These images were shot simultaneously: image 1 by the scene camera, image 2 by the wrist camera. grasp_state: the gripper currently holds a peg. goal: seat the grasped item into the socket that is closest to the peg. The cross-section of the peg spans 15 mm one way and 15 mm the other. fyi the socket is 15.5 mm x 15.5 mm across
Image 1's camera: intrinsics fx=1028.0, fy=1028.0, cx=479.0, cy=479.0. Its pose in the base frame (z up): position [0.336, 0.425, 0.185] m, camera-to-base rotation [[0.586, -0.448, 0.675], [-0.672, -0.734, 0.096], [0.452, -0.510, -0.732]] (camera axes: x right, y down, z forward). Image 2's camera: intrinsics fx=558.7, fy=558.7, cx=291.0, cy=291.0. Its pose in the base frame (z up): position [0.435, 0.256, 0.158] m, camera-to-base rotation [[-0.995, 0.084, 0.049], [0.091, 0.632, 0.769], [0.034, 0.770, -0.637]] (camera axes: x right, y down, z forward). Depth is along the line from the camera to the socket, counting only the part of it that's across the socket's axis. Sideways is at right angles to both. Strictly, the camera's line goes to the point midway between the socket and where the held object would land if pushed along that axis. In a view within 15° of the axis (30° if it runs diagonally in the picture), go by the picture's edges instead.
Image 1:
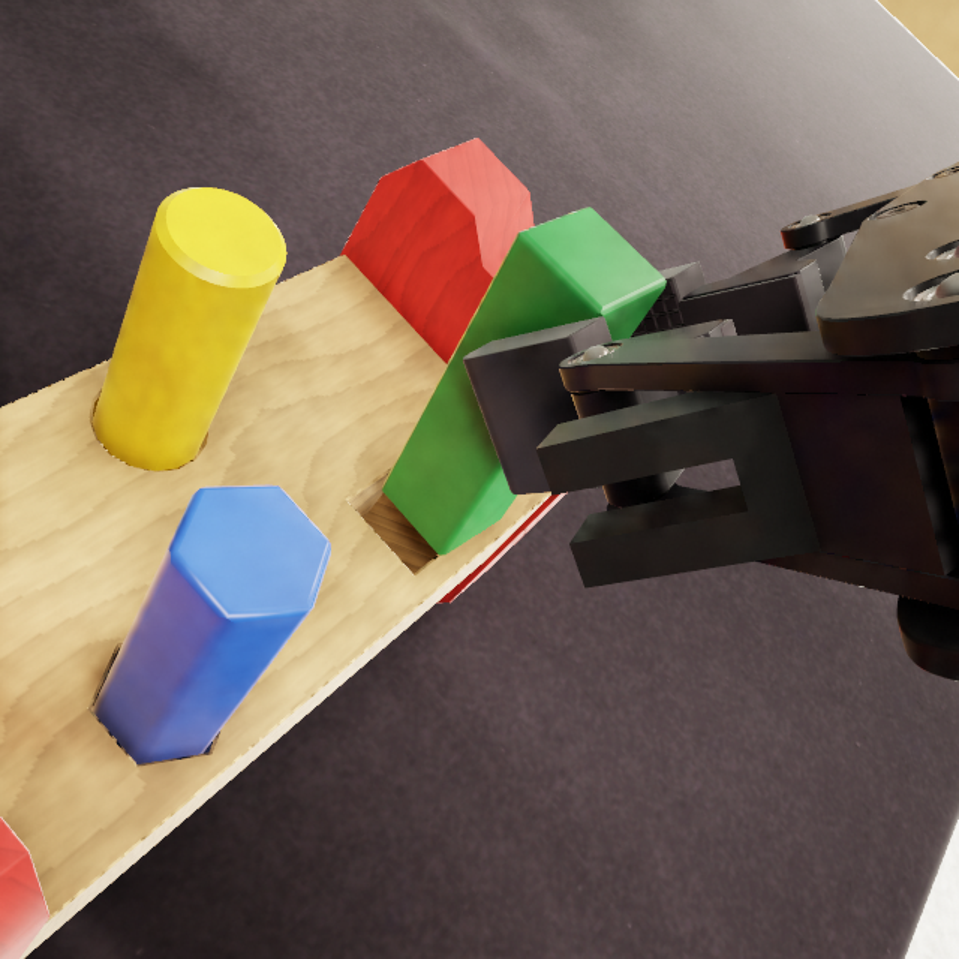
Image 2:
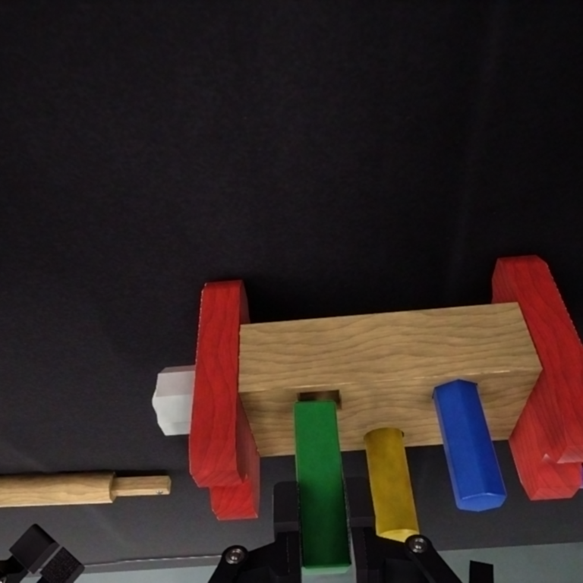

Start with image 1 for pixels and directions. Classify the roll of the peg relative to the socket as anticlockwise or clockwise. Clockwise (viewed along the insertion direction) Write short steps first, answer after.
Across its leading end, its midline runs from (410,471) to (471,540)
Matched to the socket, that would run from (407,473) to (474,538)
So it's rolled about 5° clockwise
Answer: Clockwise
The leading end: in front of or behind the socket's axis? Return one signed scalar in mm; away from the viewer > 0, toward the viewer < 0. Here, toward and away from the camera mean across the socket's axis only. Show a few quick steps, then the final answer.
Image 1: leading end at (440,505), socket at (412,512)
Image 2: leading end at (313,407), socket at (319,401)
Let g be the gap along the axis, d the offset away from image 1's camera, and s the offset to the right in image 1
s ≈ 2.6 mm
In image 1 it looks 3.7 mm out along the axis: 0.63 g + 0.78 d - 0.01 s = 3.7
In image 2 it looks 2.0 mm out along the axis: 0.88 g + 0.09 d - 0.47 s = 2.0
Solving: g = 3.5 mm, d = 2.0 mm
Answer: 2.0
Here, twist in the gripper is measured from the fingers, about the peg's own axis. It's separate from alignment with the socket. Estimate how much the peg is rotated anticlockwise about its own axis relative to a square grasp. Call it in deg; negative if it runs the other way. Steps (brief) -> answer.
Across its leading end, its midline runs from (410,471) to (471,540)
Square in the fingers, that would run from (408,472) to (472,539)
So it's rolled about 3° clockwise
Answer: -3
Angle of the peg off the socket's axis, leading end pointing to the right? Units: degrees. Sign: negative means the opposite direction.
6
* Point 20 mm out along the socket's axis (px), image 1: (468,446)
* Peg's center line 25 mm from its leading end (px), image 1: (502,406)
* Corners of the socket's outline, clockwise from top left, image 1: (347,499), (410,456), (474,525), (414,573)
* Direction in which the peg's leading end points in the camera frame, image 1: [-0.38, 0.58, 0.72]
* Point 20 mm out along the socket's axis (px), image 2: (323,452)
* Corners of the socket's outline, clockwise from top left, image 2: (297,393), (340,389), (341,410), (300,413)
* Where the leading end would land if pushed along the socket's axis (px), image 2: (313,399)
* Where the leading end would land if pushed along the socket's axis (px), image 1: (431,516)
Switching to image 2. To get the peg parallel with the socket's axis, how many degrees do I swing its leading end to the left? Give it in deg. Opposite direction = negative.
-1
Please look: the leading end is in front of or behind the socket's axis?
In front
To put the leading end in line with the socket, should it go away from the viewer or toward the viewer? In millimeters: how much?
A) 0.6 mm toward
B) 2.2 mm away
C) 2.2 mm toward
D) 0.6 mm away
B
